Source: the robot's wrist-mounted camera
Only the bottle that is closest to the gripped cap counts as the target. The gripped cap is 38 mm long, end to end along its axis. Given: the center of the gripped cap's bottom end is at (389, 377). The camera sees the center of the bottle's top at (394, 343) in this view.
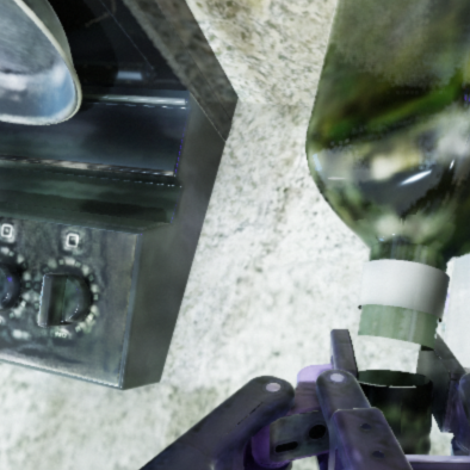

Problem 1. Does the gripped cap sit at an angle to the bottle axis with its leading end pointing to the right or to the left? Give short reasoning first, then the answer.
Leading end at (389, 377)
10 mm back along its center line: (388, 405)
If it were straight, that would be at (385, 405)
The difference has a component of 3.4 px to the right
At about 2.84 px/mm, that's 3.4 / 2.84 = 1.2 mm
Its rear end leans asin(1.2 / 10) = 7° that way, so its leading end points to the left
Final answer: Left
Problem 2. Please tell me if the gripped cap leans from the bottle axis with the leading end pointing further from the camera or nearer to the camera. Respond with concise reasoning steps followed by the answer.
If it were straight, the gripped cap would be seen about 89° from end-on
It's seen about 101° from end-on
Its rear end leans 101 - 89 = 12° further from the camera, so its leading end points nearer to the camera
Final answer: Nearer
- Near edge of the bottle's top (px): (395, 339)
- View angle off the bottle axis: 84°
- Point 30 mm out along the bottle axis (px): (381, 431)
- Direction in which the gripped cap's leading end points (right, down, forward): [0.04, -1.00, 0.03]
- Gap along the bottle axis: 11.8 mm
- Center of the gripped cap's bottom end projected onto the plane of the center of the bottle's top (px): (394, 345)
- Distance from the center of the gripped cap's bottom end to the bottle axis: 5.8 mm
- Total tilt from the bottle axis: 15°
